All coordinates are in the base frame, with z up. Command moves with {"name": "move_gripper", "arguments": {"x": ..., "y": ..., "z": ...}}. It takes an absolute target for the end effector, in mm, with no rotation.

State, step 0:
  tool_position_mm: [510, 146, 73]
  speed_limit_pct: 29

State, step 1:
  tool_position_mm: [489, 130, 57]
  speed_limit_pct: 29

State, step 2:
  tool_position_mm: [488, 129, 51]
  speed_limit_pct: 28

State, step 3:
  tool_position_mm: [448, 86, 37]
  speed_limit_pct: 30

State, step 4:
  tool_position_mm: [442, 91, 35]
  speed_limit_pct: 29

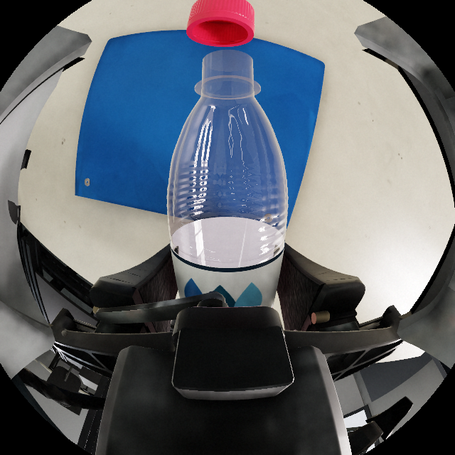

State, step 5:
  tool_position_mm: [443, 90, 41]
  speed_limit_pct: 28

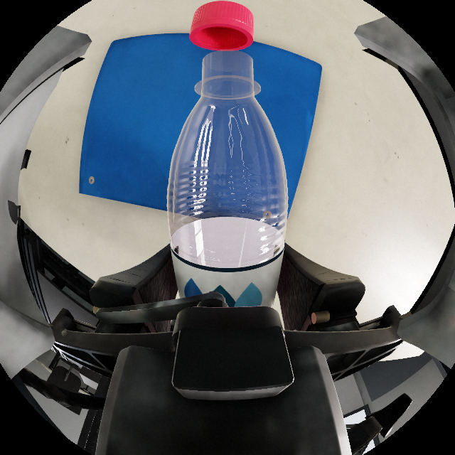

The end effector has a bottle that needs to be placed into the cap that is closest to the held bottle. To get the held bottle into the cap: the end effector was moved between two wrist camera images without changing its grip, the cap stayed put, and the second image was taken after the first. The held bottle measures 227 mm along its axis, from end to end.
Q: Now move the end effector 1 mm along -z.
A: {"name": "move_gripper", "arguments": {"x": 443, "y": 90, "z": 40}}

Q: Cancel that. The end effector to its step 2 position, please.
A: {"name": "move_gripper", "arguments": {"x": 488, "y": 129, "z": 51}}
